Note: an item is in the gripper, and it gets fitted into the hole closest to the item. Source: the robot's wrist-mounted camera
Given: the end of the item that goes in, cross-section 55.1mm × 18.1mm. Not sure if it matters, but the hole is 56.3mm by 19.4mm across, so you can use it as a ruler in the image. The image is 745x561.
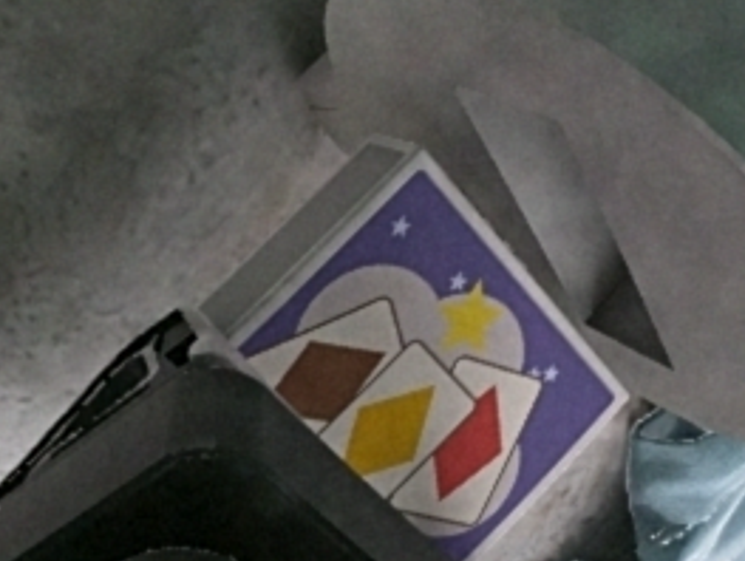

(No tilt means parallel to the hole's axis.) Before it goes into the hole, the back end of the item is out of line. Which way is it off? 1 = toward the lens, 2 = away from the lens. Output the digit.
2

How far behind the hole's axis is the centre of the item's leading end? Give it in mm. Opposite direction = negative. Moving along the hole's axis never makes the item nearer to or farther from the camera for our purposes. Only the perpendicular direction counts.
+14.0

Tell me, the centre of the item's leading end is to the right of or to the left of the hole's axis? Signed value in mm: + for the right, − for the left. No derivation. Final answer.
-4.8

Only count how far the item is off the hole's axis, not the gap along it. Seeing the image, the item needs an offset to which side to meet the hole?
The right

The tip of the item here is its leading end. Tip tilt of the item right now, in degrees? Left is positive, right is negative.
-2°

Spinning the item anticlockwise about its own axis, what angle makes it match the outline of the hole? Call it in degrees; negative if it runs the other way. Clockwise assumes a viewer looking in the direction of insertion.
-19

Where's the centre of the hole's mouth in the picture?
(574, 241)

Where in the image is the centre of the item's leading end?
(509, 266)

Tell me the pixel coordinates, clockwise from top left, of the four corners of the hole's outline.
(449, 81), (559, 120), (675, 371), (584, 324)

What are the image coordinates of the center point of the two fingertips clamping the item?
(300, 459)

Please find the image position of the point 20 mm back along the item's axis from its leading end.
(416, 362)

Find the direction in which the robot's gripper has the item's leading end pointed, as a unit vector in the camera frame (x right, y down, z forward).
[0.71, -0.67, 0.23]

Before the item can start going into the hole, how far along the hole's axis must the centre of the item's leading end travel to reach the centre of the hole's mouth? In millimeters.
4.9 mm

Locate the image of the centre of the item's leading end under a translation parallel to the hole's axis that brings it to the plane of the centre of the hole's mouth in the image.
(529, 243)

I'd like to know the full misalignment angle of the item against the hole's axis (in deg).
5

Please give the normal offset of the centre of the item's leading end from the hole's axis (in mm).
14.8
